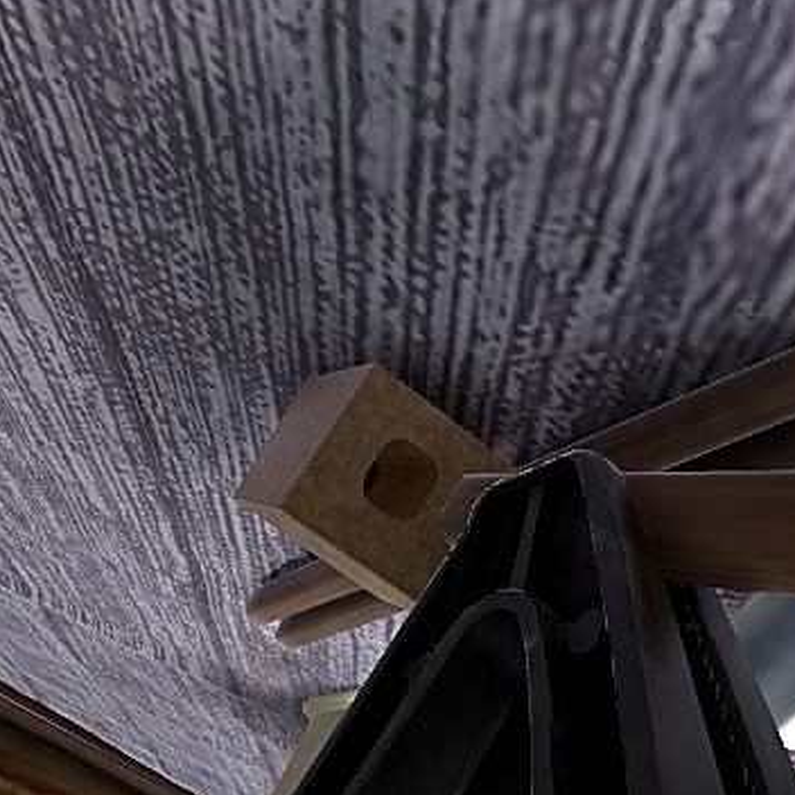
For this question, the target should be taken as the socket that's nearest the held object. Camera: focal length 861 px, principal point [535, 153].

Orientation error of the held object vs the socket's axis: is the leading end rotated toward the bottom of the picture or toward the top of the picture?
Down

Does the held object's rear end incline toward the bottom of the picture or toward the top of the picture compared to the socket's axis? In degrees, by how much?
Up, 3 deg

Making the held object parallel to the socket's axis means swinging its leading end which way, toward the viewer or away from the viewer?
Away

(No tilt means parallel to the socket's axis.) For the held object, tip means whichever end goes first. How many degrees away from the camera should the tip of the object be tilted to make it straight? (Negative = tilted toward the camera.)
11°
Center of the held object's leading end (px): [468, 517]
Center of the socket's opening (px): [401, 479]
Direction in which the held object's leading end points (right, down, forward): [-0.66, 0.27, 0.71]
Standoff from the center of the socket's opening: 21 mm
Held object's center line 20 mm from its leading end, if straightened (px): [572, 532]
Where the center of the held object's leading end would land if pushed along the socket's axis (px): [395, 505]
